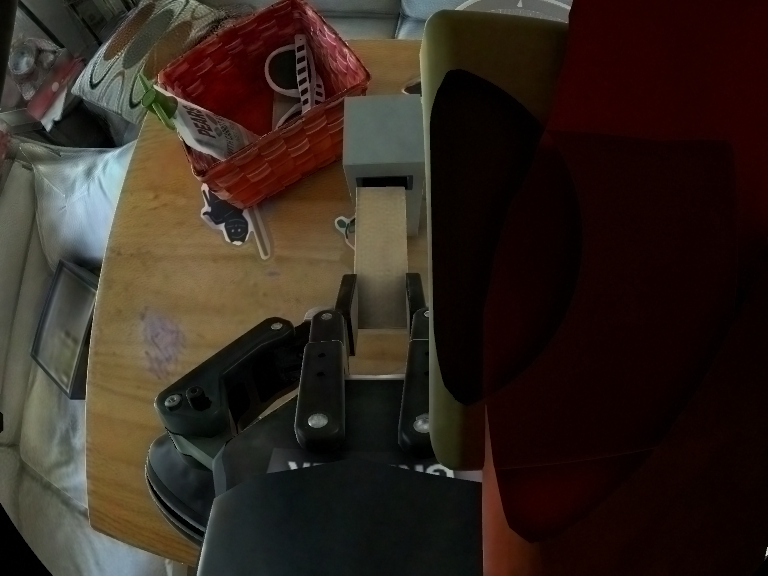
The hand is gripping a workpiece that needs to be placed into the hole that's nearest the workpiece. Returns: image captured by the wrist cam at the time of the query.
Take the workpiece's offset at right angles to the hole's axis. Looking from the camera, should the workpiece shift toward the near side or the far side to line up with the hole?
Far side

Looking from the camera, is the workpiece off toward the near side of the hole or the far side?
Near side

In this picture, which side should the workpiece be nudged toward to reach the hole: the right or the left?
It should be nudged toward the right.

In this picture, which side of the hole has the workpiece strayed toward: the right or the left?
It has strayed toward the left.

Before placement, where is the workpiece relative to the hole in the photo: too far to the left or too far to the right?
It's too far to the left.

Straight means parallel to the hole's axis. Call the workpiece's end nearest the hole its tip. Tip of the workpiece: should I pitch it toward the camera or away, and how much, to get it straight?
Toward, 4°

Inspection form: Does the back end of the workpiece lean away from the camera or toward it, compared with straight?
The back end leans 4° toward the camera.
